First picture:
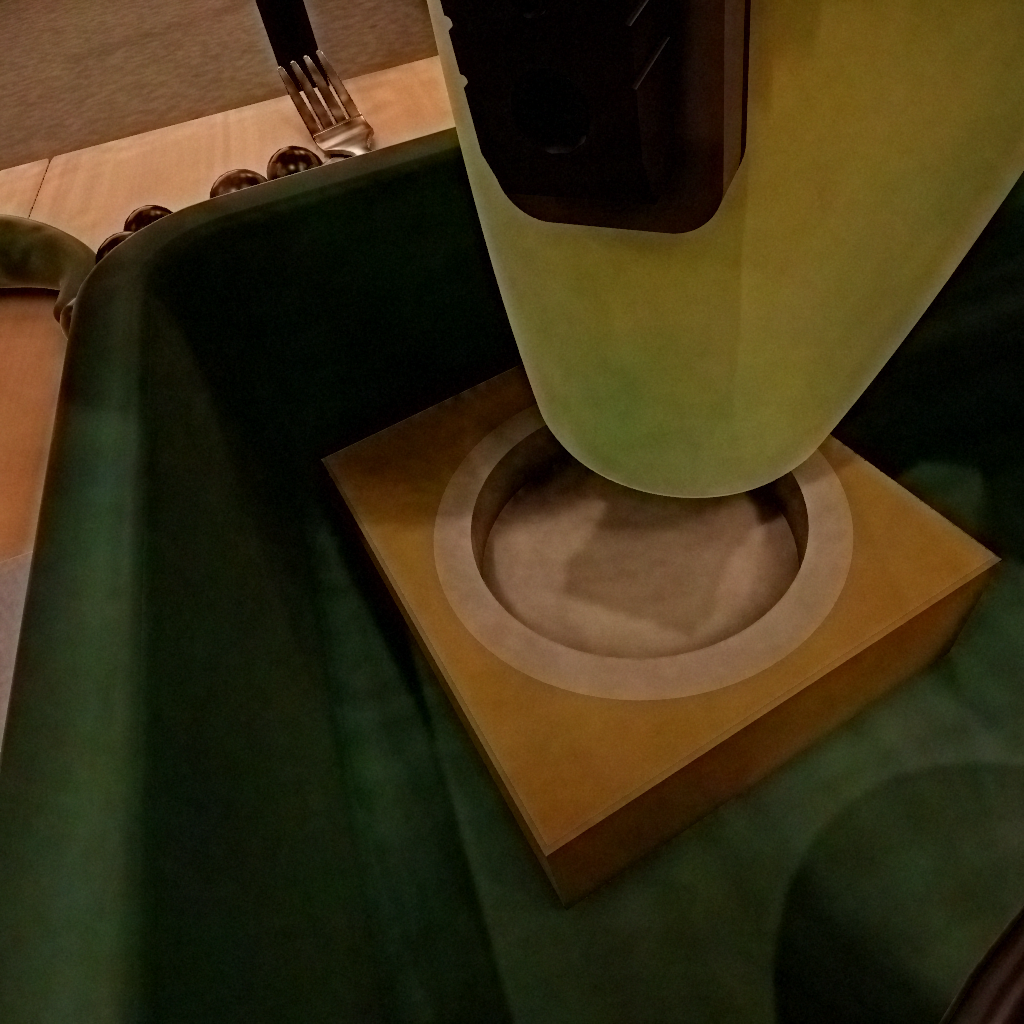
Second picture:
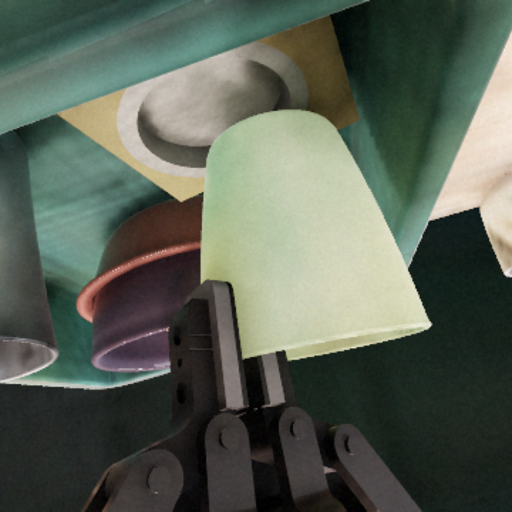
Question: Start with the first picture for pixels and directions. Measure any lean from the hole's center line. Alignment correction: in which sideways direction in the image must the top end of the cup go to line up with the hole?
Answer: Left
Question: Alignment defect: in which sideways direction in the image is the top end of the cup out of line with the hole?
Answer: Right
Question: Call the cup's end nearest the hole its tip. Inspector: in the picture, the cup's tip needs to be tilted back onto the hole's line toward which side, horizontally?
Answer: Right
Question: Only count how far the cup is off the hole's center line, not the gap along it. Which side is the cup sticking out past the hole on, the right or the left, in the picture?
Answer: right
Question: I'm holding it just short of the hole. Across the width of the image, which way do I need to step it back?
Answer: To the left.
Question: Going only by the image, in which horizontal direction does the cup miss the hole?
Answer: Rightward
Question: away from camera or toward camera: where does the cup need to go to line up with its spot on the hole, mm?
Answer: toward camera, 22.8 mm
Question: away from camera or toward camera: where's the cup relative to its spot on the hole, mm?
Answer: away from camera, 22.8 mm
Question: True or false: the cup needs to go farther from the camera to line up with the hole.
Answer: False
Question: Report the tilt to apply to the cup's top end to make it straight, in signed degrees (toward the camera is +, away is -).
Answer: -2°
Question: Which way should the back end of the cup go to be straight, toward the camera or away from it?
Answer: Away from the camera, by 2°.
